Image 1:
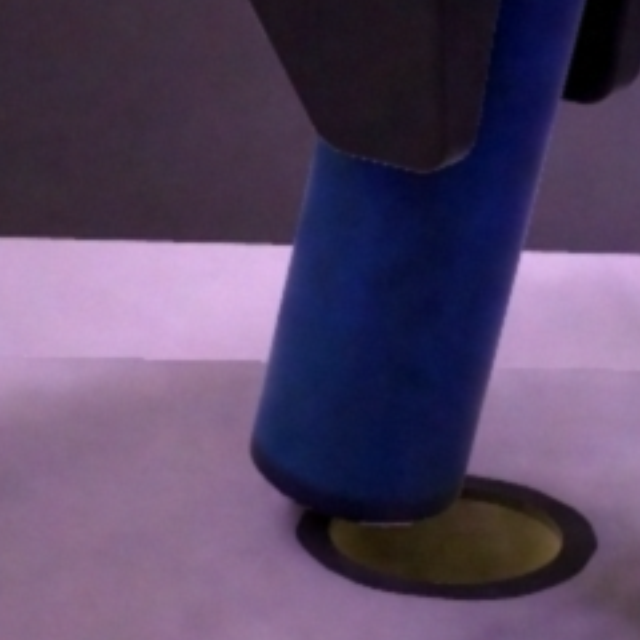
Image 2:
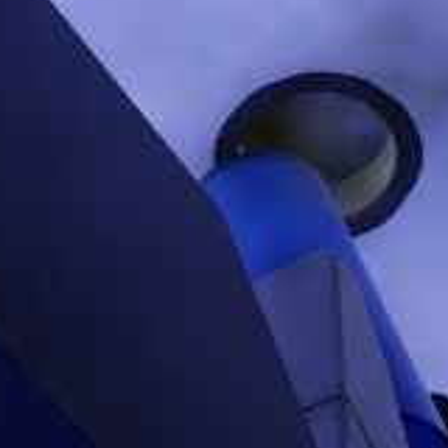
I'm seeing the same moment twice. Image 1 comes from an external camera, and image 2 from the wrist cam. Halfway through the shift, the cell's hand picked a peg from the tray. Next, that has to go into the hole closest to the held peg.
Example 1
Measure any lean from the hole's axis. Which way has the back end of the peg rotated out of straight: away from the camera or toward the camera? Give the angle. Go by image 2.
Toward the camera, 6°
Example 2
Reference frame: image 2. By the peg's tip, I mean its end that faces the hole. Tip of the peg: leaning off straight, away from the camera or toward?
Away
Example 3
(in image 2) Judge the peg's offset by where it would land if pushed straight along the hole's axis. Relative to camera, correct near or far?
Near
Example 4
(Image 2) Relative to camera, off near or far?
Far
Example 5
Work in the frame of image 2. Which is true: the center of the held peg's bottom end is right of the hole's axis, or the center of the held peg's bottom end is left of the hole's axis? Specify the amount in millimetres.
Left, 6.7 mm
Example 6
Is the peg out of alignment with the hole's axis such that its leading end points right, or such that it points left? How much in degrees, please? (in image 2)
Left, 10 degrees
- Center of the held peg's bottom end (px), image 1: [355, 469]
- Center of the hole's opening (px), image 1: [446, 533]
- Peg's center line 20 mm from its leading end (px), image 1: [410, 235]
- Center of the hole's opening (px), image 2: [317, 160]
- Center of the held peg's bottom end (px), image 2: [256, 214]
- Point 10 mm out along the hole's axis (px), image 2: [321, 214]
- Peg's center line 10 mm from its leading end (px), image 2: [275, 260]
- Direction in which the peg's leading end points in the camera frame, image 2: [-0.18, -0.43, 0.88]
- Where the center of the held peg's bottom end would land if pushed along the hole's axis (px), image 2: [256, 199]
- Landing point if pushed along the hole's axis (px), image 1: [353, 505]
